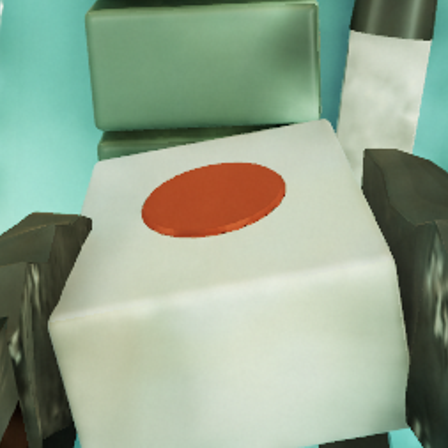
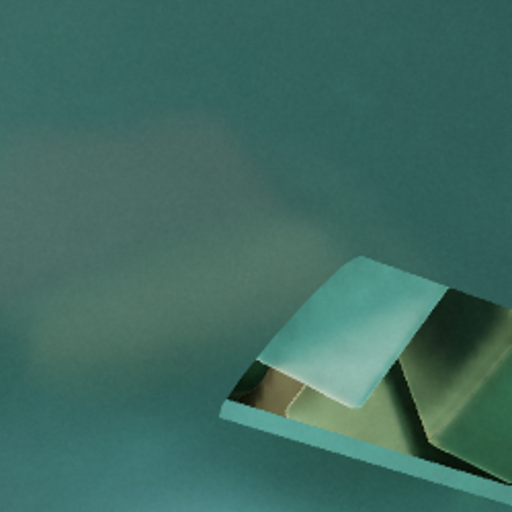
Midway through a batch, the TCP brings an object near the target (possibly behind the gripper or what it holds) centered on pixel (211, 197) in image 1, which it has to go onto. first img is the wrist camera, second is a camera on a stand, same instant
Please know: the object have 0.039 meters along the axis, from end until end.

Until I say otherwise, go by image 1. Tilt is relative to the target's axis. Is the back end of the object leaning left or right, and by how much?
Right, 3°

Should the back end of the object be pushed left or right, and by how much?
Left, 3°

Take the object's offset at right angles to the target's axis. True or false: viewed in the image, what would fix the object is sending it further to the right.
False

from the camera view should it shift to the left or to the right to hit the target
to the left

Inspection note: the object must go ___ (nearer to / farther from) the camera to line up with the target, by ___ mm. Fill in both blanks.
Farther from, 3.1 mm

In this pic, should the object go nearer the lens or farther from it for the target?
Farther

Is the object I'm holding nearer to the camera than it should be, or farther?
It's nearer than it should be.

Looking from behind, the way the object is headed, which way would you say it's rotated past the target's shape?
Counterclockwise.
